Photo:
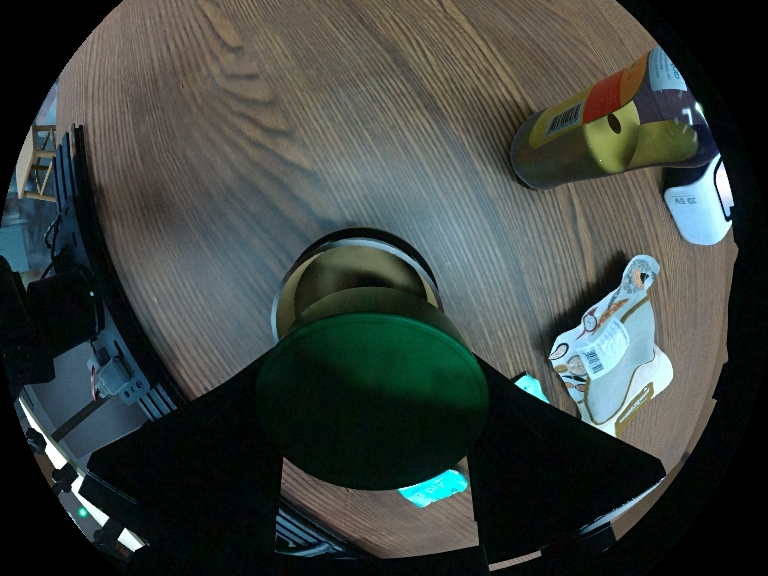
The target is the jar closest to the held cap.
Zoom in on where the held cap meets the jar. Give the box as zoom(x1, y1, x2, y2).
zoom(160, 120, 560, 520)
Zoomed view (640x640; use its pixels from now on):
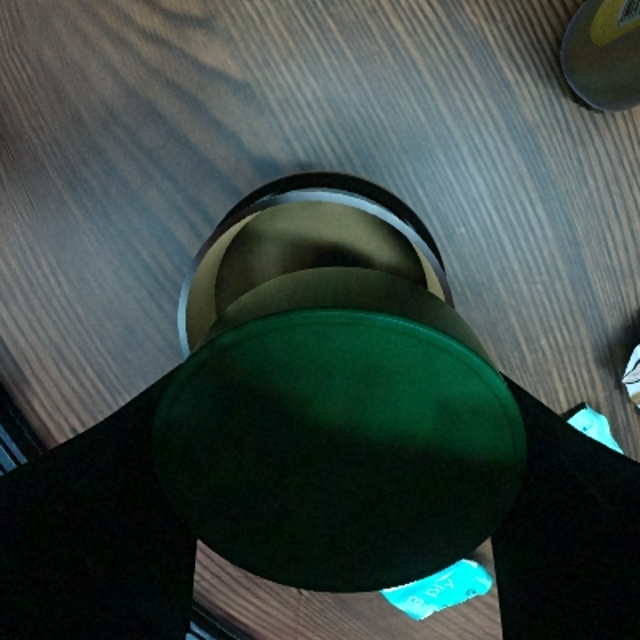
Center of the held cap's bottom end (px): (340, 419)
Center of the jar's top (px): (313, 337)
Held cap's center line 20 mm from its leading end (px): (338, 480)
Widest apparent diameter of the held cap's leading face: 304 px
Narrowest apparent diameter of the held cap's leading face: 256 px
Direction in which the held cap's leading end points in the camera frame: [-0.01, -0.23, 0.97]
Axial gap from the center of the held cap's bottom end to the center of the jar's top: 2.5 mm
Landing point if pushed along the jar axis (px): (341, 413)
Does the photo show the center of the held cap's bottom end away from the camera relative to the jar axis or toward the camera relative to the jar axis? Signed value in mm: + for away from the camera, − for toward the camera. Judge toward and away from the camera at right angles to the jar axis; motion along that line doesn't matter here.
17.7
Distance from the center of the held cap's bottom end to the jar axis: 19.1 mm
